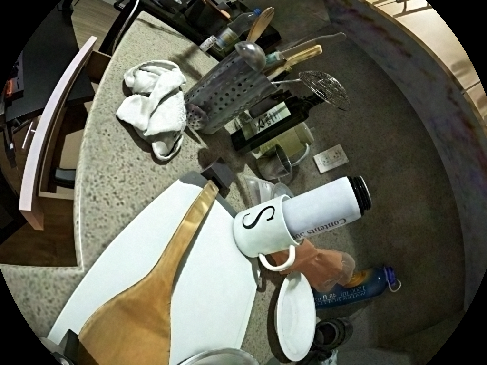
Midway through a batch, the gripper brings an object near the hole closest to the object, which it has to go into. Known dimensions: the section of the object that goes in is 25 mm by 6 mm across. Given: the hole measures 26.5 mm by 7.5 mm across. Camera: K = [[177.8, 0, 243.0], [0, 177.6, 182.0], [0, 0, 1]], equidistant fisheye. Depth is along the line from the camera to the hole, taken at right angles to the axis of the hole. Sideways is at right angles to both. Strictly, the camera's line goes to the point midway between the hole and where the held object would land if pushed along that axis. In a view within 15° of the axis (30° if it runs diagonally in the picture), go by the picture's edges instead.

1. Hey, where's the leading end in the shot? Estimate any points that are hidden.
[213, 185]

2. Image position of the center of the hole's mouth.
[216, 182]

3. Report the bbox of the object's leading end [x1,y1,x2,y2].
[208, 179, 218, 190]

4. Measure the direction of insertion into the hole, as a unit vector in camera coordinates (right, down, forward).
[0.27, -0.49, 0.83]

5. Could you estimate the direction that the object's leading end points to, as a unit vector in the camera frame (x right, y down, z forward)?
[0.07, -0.36, 0.93]

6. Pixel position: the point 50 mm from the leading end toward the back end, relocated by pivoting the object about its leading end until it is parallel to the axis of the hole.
[200, 201]

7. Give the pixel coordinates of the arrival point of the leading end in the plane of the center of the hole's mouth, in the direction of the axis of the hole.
[216, 181]

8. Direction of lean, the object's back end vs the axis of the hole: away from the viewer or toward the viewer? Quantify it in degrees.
Toward, 15°

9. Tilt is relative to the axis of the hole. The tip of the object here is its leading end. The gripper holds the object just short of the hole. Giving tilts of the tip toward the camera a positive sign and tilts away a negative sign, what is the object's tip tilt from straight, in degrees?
-15°

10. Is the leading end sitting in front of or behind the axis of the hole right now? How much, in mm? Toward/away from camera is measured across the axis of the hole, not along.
Hard to tell from this view: somewhere between 5.0 mm in front and 5.0 mm behind. A closer look or another angle would help.

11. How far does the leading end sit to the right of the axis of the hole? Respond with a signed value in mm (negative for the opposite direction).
-1.7

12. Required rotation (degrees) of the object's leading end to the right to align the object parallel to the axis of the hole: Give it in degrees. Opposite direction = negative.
3

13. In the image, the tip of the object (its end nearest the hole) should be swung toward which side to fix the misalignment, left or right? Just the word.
right
